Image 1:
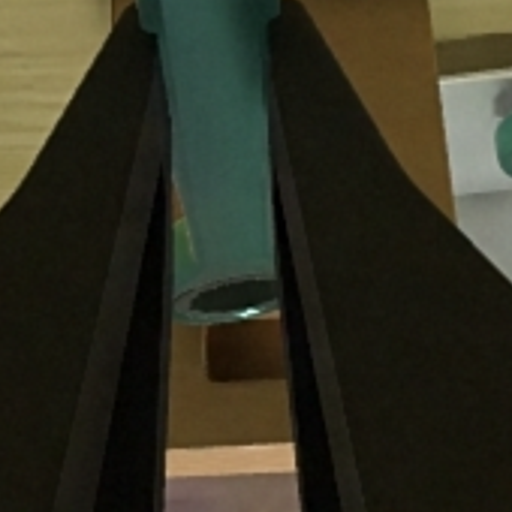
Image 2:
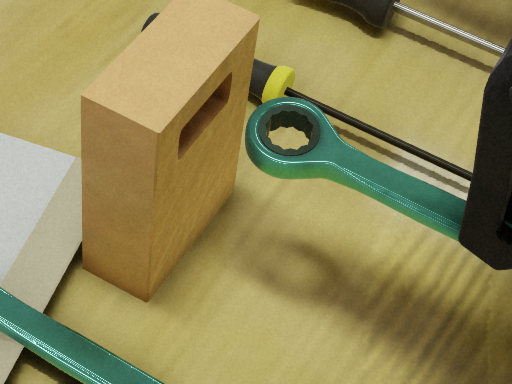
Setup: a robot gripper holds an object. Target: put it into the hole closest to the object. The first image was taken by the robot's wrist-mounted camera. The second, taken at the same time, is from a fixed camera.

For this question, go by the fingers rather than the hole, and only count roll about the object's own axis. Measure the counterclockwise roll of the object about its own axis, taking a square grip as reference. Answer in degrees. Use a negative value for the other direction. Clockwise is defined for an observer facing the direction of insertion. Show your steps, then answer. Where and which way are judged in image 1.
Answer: Across its leading end, its midline runs from [195, 301] to [274, 287]
Square in the fingers, that would run from [195, 296] to [275, 292]
So it's rolled about 8° counterclockwise
Answer: 8
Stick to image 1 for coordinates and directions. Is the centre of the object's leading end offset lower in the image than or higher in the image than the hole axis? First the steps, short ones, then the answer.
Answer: Leading end at [235, 294], hole at [299, 335]
Gap along the axis ≈ 10.1 mm
Pushed straight in, it lands at [236, 312]
Its miss has a component of 23.1 px toward the top of the picture
Scale that way ≈ 6.39 px/mm
Offset = 23.1 / 6.39 = 3.6 mm
Answer: Higher
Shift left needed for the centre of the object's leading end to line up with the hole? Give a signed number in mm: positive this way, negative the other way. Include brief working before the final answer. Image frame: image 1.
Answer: Leading end at [235, 294], hole at [299, 335]
Gap along the axis ≈ 10.1 mm
Pushed straight in, it lands at [236, 312]
Its miss has a component of 62.8 px left
Scale that way ≈ 6.42 px/mm
Offset = 62.8 / 6.42 = 9.8 mm
Answer: -9.8
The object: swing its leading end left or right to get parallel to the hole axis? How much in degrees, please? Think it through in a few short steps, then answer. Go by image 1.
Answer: Leading end at [235, 294]
50 mm back along its center line: [224, 168]
If it were straight, that would be at [226, 170]
The difference has a component of 2.1 px left
At about 8.79 px/mm, that's 2.1 / 8.79 = 0.2 mm
Its back end leans asin(0.2 / 50) = 0° that way
Answer: 0°
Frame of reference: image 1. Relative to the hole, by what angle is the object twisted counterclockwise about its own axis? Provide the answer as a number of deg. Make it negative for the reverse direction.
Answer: 8
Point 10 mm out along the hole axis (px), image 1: [301, 318]
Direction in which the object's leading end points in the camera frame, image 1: [0.01, 0.48, 0.88]
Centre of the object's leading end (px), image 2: [250, 119]
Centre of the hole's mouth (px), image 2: [205, 115]
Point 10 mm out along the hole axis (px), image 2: [235, 129]
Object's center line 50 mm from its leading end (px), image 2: [403, 193]
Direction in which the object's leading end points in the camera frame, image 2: [-0.87, -0.43, 0.22]
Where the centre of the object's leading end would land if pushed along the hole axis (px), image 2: [220, 105]
